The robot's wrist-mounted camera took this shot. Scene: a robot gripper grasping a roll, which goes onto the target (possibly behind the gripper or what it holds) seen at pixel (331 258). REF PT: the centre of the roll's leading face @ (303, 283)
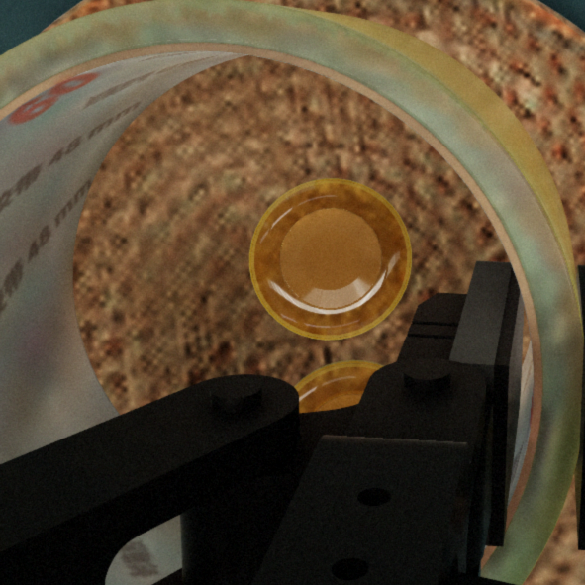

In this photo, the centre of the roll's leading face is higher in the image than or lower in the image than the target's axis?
Lower
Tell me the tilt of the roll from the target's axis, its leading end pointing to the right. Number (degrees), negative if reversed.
10
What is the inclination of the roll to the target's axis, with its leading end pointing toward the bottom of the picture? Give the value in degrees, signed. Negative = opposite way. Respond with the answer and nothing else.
-11
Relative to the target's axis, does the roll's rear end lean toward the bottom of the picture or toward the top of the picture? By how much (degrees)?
Down, 11 degrees
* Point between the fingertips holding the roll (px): (547, 349)
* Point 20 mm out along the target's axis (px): (330, 258)
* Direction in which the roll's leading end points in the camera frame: [0.03, -0.09, 1.00]
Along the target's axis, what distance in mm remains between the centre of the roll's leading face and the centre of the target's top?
Hard to tell from nearly end-on: about 9 to 31 mm. A side view would settle it.
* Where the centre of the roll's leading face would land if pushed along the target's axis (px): (307, 281)
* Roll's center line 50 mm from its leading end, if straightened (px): (290, 292)
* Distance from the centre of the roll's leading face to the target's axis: 6.0 mm
